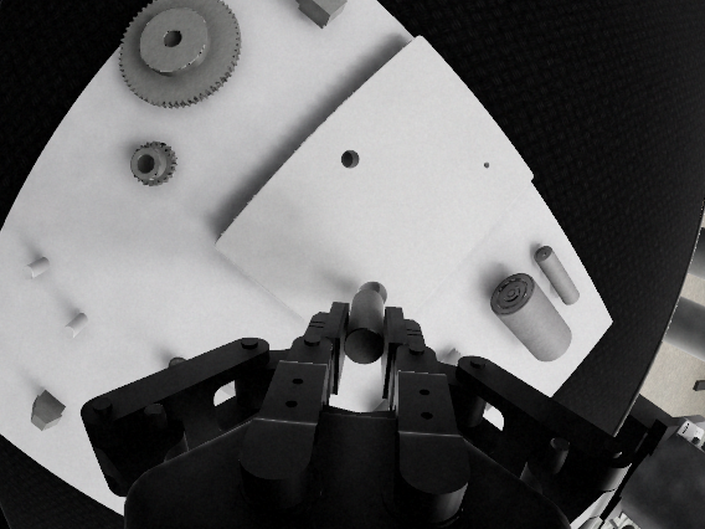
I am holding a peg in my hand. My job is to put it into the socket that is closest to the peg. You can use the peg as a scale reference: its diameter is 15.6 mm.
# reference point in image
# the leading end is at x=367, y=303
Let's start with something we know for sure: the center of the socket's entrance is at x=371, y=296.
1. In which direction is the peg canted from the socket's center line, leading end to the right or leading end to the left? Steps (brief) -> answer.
Leading end at x=367, y=303
30 mm back along its center line: x=365, y=327
If it were straight, that would be at x=385, y=327
The difference has a component of 19.4 px to the left
At about 2.27 px/mm, that's 19.4 / 2.27 = 8.5 mm
Its tail end leans asin(8.5 / 30) = 16° that way, so its leading end points to the right
=> right

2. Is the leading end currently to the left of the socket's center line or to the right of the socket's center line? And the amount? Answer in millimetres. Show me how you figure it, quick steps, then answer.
Leading end at x=367, y=303, socket at x=371, y=296
Gap along the axis ≈ 10.9 mm
Pushed straight in, it lands at x=362, y=296
Its miss has a component of 9.2 px to the left
Scale that way ≈ 1.85 px/mm
Offset = 9.2 / 1.85 = 5.0 mm
=> 5.0 mm left
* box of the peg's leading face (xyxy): [352, 288, 383, 318]
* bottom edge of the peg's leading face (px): x=367, y=318
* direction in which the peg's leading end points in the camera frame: [0.05, -0.29, 0.96]
